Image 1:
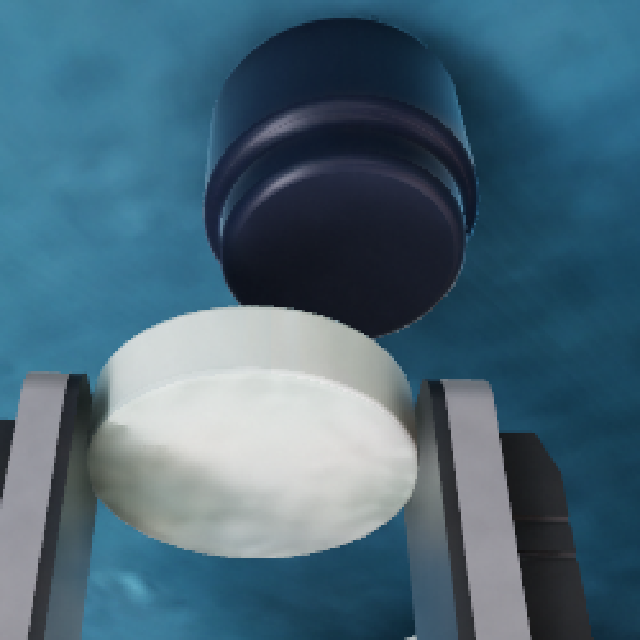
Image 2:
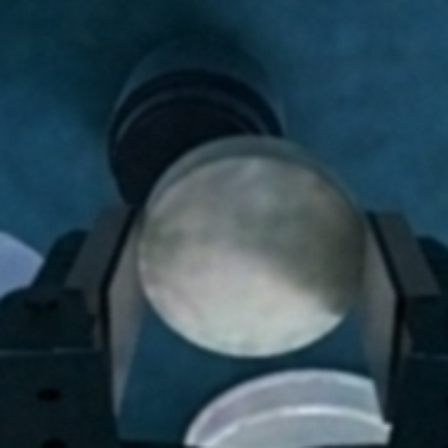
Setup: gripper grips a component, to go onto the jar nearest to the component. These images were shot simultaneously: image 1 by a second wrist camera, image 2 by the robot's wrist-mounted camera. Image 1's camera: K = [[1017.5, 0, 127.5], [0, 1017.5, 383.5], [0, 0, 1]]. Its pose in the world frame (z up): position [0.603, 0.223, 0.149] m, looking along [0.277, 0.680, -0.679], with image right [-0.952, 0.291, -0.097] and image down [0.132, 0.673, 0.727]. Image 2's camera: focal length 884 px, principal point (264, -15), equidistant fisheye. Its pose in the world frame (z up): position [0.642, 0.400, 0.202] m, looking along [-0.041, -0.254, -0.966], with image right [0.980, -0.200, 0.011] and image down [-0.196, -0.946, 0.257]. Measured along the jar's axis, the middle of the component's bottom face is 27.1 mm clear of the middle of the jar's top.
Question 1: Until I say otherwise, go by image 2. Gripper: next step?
Swing the component's back end 4° further from the camera, pivoting on its leading end. Shift the component 12.4 mm to the left and 2.6 mm further from the camera. Then slide it straight on.
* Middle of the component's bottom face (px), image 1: (249, 411)
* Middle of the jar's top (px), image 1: (341, 262)
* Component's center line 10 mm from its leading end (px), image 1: (248, 477)
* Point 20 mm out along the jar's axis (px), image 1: (348, 362)
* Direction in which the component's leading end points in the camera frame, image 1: [0.08, -0.78, 0.62]
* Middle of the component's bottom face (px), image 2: (252, 236)
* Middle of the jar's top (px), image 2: (192, 176)
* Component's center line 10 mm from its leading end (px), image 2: (251, 262)
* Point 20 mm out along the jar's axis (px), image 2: (186, 224)
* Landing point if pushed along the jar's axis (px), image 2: (252, 169)
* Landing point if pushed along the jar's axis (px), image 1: (252, 271)
